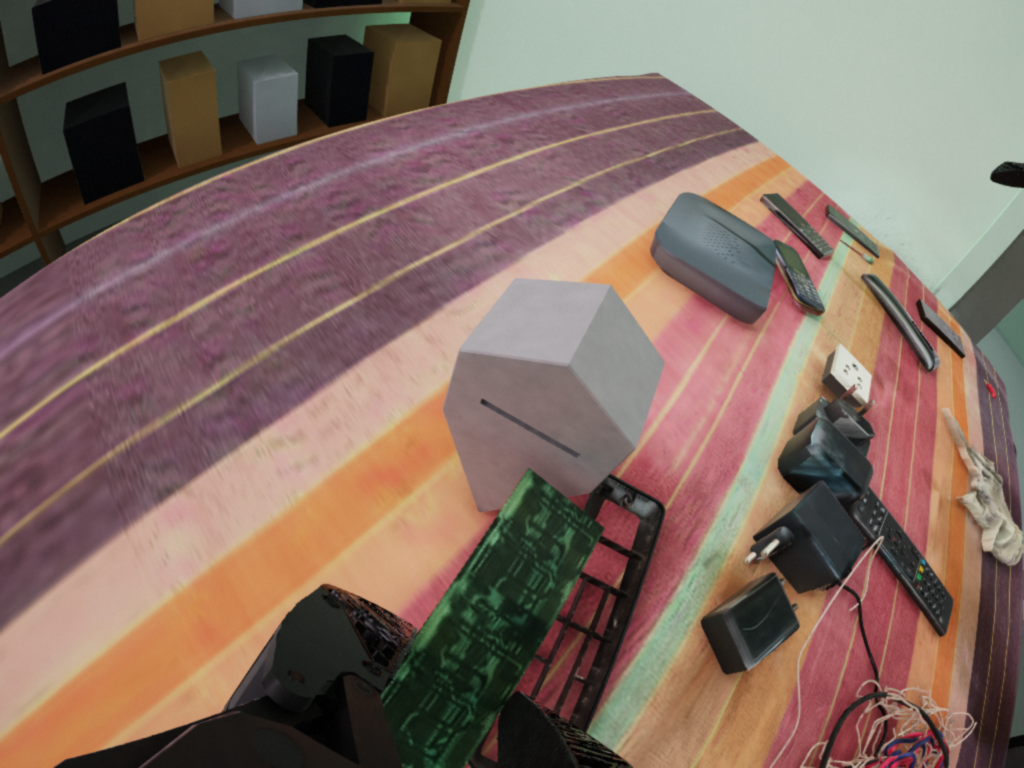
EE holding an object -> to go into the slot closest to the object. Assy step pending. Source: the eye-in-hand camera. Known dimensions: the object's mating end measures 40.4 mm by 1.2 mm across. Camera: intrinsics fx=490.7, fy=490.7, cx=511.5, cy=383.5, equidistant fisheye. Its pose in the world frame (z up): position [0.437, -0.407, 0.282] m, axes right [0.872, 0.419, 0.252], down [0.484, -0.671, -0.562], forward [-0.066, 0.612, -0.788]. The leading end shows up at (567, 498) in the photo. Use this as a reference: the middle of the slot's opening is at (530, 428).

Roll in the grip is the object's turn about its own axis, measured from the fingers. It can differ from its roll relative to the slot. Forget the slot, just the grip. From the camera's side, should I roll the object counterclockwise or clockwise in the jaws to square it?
counterclockwise
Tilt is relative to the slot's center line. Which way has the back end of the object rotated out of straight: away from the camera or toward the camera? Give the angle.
Away from the camera, 3°
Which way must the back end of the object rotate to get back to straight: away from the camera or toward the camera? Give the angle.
Toward the camera, 3°
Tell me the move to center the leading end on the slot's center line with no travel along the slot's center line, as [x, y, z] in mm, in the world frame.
[-26.3, 0.1, 15.2]
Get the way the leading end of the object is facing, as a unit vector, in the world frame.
[0.07, 1.00, 0.06]
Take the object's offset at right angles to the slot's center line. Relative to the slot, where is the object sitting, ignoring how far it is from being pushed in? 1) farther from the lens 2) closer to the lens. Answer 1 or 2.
1
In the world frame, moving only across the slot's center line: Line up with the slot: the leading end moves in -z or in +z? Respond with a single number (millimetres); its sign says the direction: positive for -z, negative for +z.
-15
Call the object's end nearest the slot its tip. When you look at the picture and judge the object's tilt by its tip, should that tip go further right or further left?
The tip should go further left.
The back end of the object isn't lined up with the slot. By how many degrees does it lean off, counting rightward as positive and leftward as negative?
-4°
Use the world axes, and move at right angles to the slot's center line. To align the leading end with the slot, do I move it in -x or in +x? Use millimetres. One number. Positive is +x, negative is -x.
-26
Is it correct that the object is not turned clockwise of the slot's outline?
No
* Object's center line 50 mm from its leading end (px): (502, 607)
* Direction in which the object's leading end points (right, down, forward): [0.50, -0.67, 0.56]
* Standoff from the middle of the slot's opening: 10 mm
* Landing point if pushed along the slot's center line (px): (576, 478)
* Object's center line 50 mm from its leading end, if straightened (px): (513, 611)
